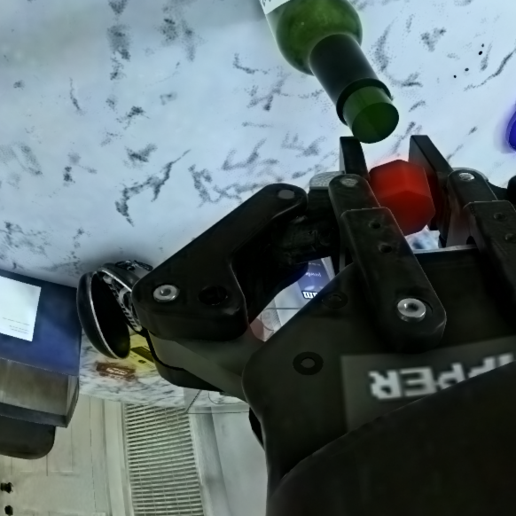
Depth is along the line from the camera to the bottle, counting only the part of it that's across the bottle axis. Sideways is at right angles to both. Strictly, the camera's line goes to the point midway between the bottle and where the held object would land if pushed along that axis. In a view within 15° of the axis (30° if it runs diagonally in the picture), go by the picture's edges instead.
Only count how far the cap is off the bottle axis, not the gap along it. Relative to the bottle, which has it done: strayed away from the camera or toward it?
away

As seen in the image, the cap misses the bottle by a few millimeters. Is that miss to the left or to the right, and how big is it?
To the left, 5.7 mm

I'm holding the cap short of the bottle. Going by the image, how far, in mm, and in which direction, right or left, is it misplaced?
5.7 mm, left

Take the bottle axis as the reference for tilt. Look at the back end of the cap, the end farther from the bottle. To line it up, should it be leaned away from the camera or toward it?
Away

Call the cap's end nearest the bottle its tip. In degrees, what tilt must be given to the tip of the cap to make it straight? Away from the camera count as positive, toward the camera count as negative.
-9°

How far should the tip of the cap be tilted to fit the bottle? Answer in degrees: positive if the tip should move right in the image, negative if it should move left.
-10°
